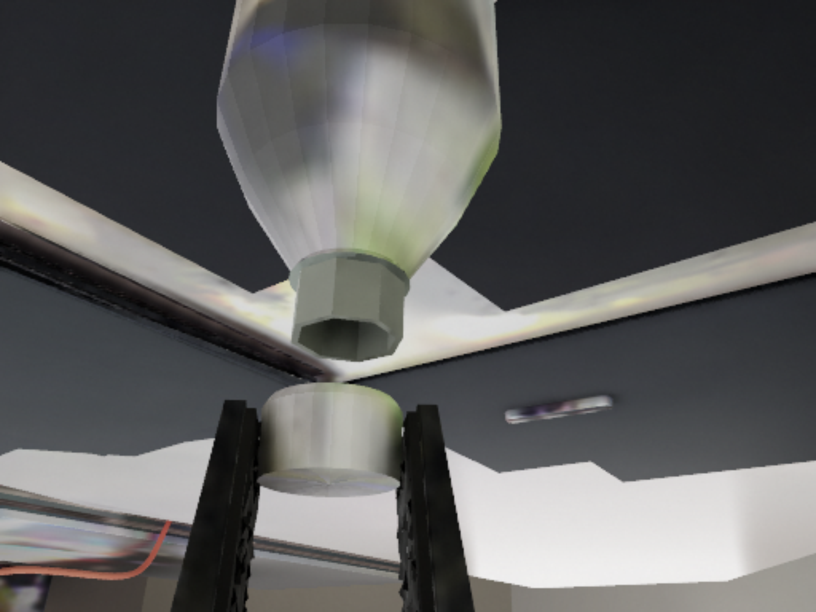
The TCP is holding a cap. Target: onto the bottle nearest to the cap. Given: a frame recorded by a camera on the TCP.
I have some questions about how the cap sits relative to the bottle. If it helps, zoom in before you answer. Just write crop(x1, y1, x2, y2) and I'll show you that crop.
crop(220, 270, 500, 550)
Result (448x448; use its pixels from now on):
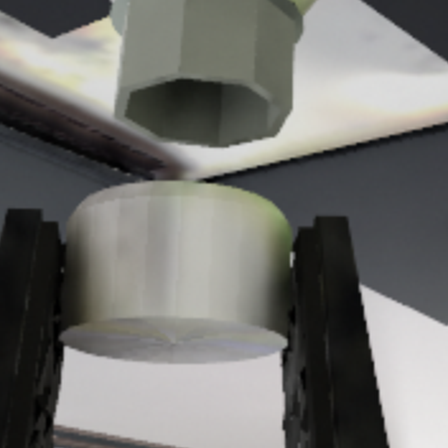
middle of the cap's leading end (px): (181, 214)
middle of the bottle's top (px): (202, 112)
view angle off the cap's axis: 72°
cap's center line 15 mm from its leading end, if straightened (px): (172, 330)
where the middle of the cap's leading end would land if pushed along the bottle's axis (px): (187, 136)
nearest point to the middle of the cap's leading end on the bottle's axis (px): (197, 194)

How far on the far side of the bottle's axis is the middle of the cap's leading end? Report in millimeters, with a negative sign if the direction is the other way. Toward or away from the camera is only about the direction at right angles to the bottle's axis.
7.8

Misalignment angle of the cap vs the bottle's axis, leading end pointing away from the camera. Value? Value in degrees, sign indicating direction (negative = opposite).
-1

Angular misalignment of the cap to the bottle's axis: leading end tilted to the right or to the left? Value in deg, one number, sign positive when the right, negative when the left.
-1
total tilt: 2°
